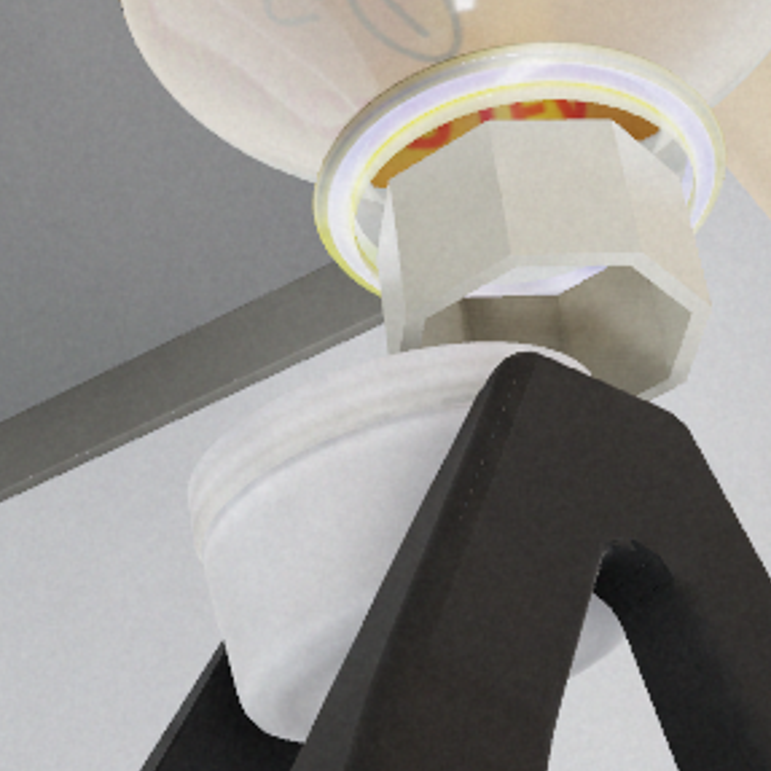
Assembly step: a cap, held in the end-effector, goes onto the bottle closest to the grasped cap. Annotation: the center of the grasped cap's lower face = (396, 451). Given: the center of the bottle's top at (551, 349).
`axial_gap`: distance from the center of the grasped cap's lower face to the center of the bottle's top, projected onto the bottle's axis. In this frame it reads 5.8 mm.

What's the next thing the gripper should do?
Tilt the cap's back end 7.4° to the left and 9.1° toward the viewer, pivoting on its leading end. Shift the cap 12 mm to the right. Then guide it straight on.
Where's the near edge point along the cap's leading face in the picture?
(378, 357)
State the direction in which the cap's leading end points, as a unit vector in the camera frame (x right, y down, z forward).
[-0.27, -0.79, 0.54]
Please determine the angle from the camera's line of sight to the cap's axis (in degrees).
66.2°
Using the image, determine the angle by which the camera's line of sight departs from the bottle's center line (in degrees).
55.2°
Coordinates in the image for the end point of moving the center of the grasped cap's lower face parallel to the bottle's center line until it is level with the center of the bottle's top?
(388, 383)
